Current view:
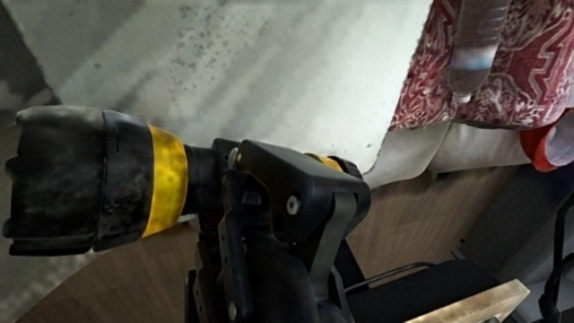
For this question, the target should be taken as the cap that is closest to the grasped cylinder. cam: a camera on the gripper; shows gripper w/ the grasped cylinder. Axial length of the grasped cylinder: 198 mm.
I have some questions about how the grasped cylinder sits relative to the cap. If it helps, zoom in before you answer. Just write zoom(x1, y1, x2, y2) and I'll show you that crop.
zoom(110, 70, 360, 320)
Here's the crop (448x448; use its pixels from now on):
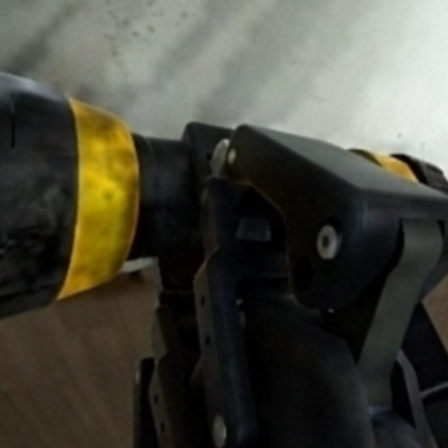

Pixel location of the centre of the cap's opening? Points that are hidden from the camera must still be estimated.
(392, 200)

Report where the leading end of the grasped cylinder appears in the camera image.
(385, 199)

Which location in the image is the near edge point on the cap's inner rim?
(427, 205)

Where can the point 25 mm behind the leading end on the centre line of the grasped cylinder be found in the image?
(351, 199)

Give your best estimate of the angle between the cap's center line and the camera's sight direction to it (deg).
42

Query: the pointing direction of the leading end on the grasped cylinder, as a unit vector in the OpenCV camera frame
[0.75, 0.06, 0.65]

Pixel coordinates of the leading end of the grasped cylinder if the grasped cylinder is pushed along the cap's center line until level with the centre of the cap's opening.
(395, 201)

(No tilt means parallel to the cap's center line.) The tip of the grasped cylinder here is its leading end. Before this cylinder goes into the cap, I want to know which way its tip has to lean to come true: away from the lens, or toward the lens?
Toward the lens

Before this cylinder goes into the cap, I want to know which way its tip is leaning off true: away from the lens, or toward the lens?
Away from the lens

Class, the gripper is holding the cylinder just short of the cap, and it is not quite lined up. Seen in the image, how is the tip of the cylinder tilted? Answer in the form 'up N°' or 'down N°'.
up 4°

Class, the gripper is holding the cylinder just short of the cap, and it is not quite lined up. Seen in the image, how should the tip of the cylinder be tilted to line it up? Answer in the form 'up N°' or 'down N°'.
down 4°

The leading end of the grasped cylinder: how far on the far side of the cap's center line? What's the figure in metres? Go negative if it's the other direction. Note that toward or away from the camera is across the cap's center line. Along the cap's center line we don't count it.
-0.002

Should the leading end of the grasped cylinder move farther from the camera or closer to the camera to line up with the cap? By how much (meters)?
0.002 m farther
